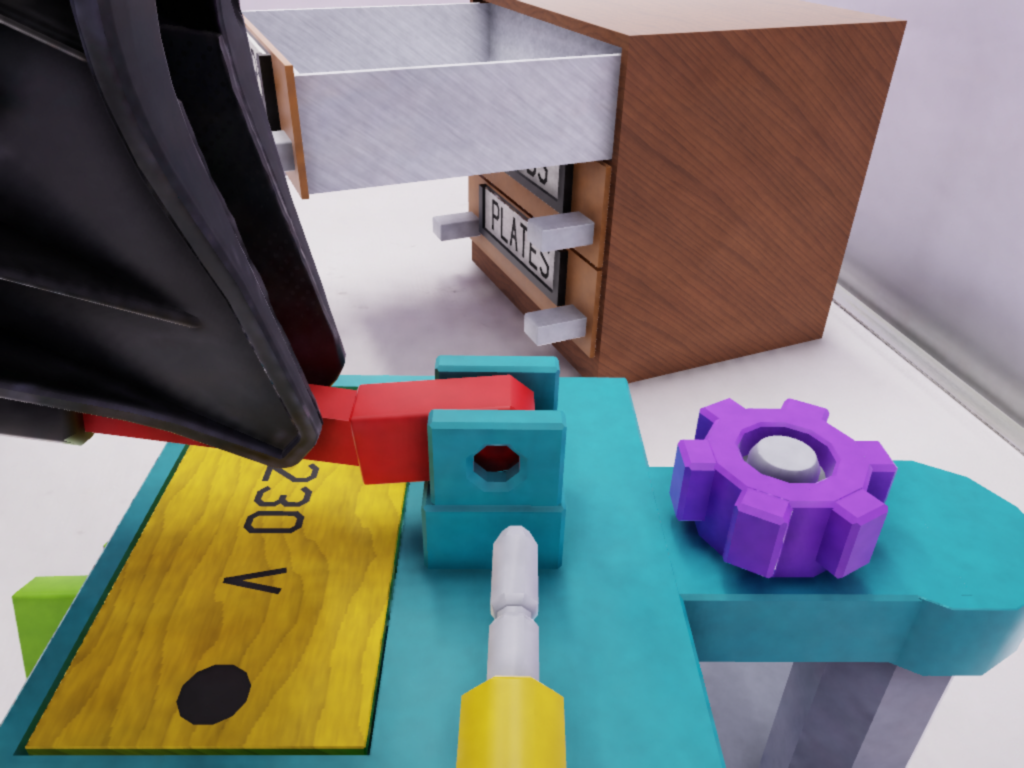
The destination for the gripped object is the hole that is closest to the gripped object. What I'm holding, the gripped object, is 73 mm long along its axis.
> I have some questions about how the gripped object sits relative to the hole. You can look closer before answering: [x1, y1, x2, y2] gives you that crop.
[360, 350, 680, 670]
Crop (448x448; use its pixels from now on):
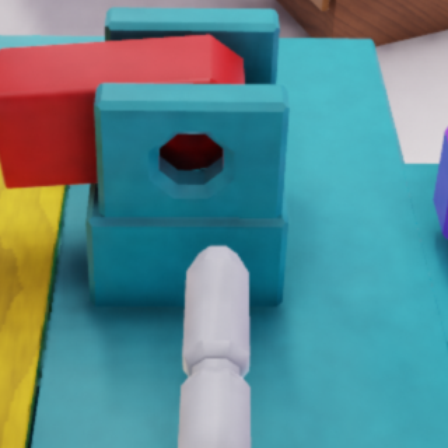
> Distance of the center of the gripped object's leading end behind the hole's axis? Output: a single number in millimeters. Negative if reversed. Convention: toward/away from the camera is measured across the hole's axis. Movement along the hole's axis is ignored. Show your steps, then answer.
Leading end at [218, 257], hole at [191, 165]
Gap along the axis ≈ 19.9 mm
Pushed straight in, it lands at [217, 162]
Its miss has a component of 3.4 px toward the viewer
Scale that way ≈ 5.29 px/mm
Offset = 3.4 / 5.29 = 0.6 mm
Answer: -0.6
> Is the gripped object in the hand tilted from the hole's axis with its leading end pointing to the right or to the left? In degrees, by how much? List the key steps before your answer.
Leading end at [218, 257]
20 mm back along its center line: [215, 385]
If it were straight, that would be at [218, 378]
The difference has a component of 2.8 px to the left
At about 8.54 px/mm, that's 2.8 / 8.54 = 0.3 mm
Its tail end leans asin(0.3 / 20) = 1° that way, so its leading end points to the right
Answer: right, 1 degree
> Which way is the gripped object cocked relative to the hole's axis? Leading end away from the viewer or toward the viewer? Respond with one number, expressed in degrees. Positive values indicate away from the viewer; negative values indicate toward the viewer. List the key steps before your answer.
If it were straight, the gripped object would be seen about 44° from end-on
It's seen about 47° from end-on
Its tail end leans 47 - 44 = 3° away from the viewer, so its leading end points toward the viewer
Answer: -3
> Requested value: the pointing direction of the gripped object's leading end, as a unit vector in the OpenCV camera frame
[0.02, -0.59, 0.80]
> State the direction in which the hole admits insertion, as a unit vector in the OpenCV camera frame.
[0.00, -0.55, 0.84]
